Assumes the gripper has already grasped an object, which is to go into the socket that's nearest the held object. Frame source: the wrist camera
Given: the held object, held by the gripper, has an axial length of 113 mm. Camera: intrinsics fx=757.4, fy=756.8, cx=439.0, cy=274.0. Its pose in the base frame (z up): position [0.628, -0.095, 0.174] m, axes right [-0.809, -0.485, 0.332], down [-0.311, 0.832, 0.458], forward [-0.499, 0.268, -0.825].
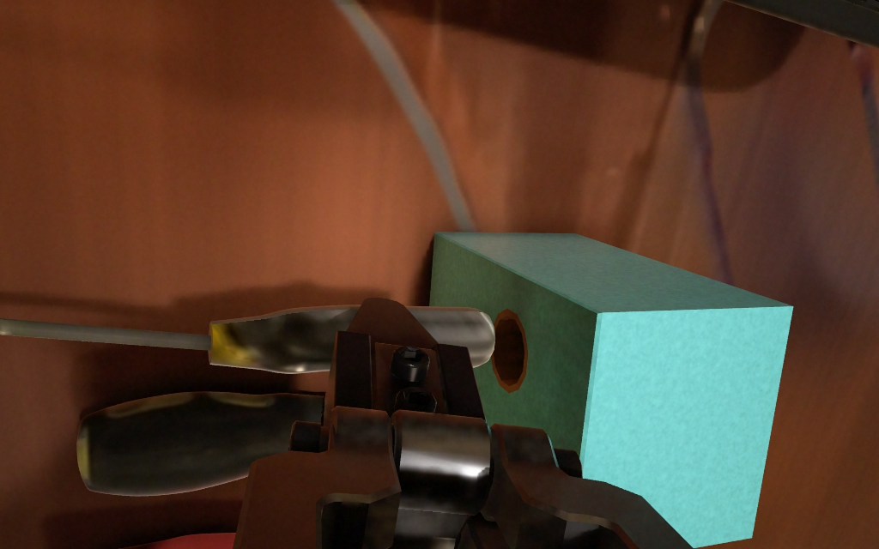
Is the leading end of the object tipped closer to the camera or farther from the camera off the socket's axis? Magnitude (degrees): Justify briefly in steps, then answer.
If it were straight, the object would be seen about 65° from end-on
It's seen about 63° from end-on
Its tail end leans 65 - 63 = 2° closer to the camera, so its leading end points farther from the camera
Answer: Farther, 2°
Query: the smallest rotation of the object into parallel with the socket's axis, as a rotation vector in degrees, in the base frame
[0, 0, 3]
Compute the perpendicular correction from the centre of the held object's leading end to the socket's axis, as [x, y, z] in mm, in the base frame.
[-1.8, 4.7, -2.3]
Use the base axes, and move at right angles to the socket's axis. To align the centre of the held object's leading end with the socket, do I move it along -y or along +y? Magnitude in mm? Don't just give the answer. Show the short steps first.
Move down in the image ≈ 2.9 mm, along [-0.30, 0.78, 0.55]
Move farther from the camera ≈ 4.7 mm, along [-0.20, 0.51, -0.83]
y: 2.9 × 0.78 + 4.7 × 0.51 = 4.7 mm
Answer: +y, 4.7 mm
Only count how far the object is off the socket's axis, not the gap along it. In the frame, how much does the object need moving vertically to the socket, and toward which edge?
2.9 mm, toward the bottom edge
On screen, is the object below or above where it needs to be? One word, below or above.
above
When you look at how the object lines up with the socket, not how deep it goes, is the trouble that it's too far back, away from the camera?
No
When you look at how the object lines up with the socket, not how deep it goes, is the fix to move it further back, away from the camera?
Yes
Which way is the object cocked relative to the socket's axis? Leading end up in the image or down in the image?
Down
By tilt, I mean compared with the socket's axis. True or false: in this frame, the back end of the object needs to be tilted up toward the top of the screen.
False
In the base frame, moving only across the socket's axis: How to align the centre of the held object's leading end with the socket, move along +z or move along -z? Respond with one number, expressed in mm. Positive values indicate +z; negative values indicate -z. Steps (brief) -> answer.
Move down in the image ≈ 2.9 mm, along [-0.30, 0.78, 0.55]
Move farther from the camera ≈ 4.7 mm, along [-0.20, 0.51, -0.83]
z: 2.9 × 0.55 + 4.7 × -0.83 = -2.3 mm
Answer: -2.3
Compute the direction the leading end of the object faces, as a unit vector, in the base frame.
[-0.95, -0.31, 0.00]
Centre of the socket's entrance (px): x=508, y=350
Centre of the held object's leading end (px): x=487, y=338
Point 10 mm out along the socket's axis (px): x=465, y=353
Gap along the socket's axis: 7.1 mm
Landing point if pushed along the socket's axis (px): x=517, y=336
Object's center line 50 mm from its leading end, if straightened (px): x=240, y=349
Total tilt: 3°
